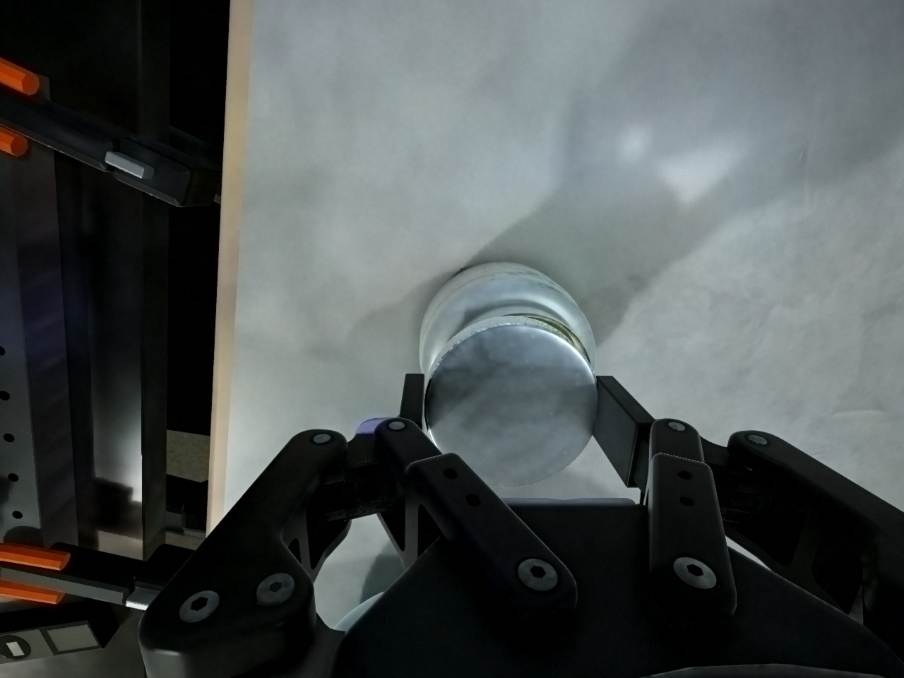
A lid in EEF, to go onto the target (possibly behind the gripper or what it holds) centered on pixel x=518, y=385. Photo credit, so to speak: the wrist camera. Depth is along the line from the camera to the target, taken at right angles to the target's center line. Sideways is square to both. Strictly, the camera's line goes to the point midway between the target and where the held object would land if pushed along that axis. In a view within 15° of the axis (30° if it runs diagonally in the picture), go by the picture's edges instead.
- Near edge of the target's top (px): (492, 319)
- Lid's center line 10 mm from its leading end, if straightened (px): (512, 408)
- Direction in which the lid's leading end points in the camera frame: [-0.02, -0.25, 0.97]
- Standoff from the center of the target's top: 5.1 mm
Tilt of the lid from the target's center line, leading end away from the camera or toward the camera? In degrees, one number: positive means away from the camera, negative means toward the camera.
+4
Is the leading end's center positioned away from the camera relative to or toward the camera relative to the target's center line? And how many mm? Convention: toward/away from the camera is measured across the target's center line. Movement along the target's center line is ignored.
Away, 0.2 mm
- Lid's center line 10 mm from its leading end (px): (511, 407)
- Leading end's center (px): (507, 396)
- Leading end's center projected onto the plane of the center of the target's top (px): (505, 391)
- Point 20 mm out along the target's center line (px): (529, 408)
